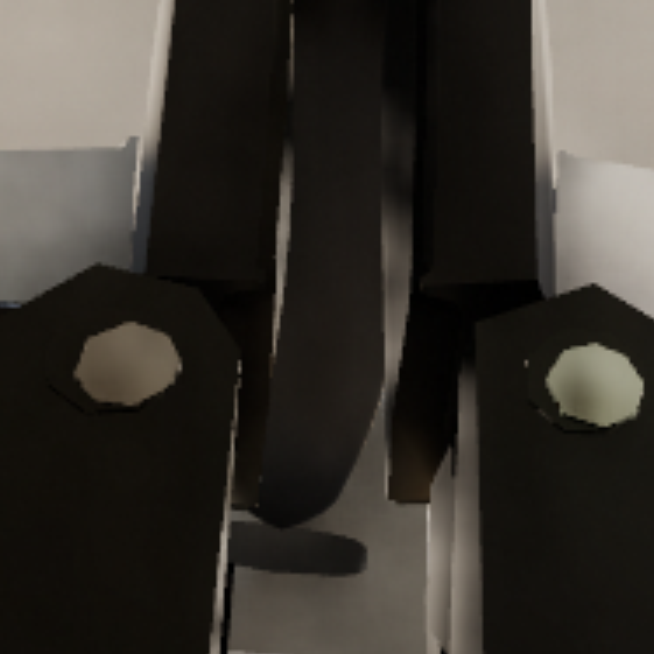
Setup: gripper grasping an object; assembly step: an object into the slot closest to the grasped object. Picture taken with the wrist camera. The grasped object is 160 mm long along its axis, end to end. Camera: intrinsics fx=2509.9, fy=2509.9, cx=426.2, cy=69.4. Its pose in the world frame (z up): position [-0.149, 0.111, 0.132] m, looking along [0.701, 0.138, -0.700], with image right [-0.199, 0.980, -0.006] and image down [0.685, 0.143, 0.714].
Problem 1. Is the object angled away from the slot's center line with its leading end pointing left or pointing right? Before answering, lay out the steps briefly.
Leading end at (282, 515)
50 mm back along its center line: (328, 69)
If it were straight, that would be at (404, 83)
The difference has a component of 76.9 px left
At about 15.41 px/mm, that's 76.9 / 15.41 = 5.0 mm
Its back end leans asin(5.0 / 50) = 6° that way, so its leading end points right
=> Right

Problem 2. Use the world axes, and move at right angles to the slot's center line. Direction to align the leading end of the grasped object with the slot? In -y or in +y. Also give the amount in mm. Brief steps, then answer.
Move right ≈ 0.3 mm, along [0.00, 0.98, 0.19]
Move away from the camera ≈ -1.9 mm, along [0.00, 0.19, -0.98]
y: 0.3 × 0.98 + -1.9 × 0.19 = -0.1 mm
=> -y, 0.1 mm

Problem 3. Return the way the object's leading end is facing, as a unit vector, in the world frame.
[0.99, 0.10, 0.01]

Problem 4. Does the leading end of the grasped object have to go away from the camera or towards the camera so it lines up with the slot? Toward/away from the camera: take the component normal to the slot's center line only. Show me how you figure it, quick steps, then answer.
Leading end at (282, 515), slot at (276, 547)
Gap along the axis ≈ 1.7 mm
Pushed straight in, it lands at (279, 527)
Its miss has a component of 20.4 px away from the camera
Scale that way ≈ 10.62 px/mm
Offset = 20.4 / 10.62 = 1.9 mm
=> Towards
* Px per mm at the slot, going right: 12.7
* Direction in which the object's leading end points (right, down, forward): [-0.10, 0.70, 0.70]
